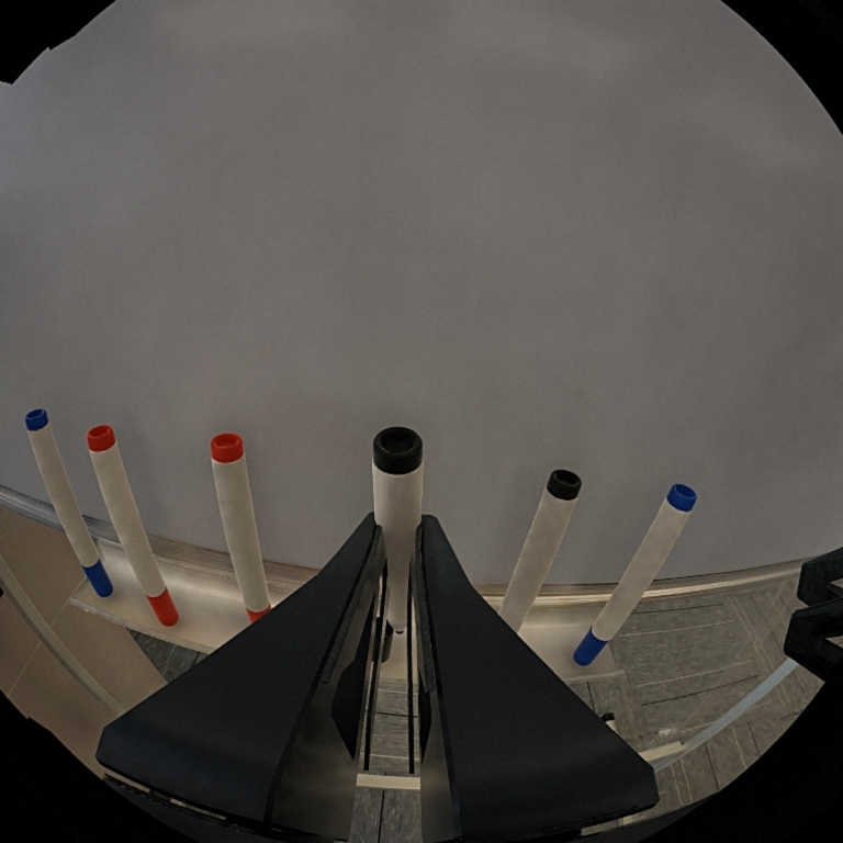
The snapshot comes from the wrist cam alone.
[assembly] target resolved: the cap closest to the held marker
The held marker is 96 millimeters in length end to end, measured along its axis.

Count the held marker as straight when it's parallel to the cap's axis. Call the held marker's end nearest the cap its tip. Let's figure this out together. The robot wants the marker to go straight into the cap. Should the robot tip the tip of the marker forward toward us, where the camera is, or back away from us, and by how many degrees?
Forward toward us, 10.0 degrees.
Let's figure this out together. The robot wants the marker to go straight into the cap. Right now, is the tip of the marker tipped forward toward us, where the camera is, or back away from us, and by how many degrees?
Back away from us, 10.0 degrees.
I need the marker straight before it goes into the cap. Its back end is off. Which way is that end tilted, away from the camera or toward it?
Toward the camera.
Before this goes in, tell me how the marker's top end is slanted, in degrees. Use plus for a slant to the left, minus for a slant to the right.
+4.0°
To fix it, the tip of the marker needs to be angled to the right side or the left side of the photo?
It needs to be angled to the left side.
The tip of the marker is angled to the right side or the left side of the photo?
It is angled to the right side.
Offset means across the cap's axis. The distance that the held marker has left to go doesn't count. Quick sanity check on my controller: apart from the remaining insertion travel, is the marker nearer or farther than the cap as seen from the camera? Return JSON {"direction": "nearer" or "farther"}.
{"direction": "nearer"}
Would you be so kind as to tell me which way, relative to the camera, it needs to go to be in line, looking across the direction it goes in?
Away from the camera
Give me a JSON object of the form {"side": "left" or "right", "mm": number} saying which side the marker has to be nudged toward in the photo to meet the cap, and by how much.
{"side": "left", "mm": 7.5}
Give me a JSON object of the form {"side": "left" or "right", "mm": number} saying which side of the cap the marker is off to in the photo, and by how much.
{"side": "right", "mm": 7.5}
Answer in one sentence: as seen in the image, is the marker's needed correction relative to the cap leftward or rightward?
Its needed correction is leftward.
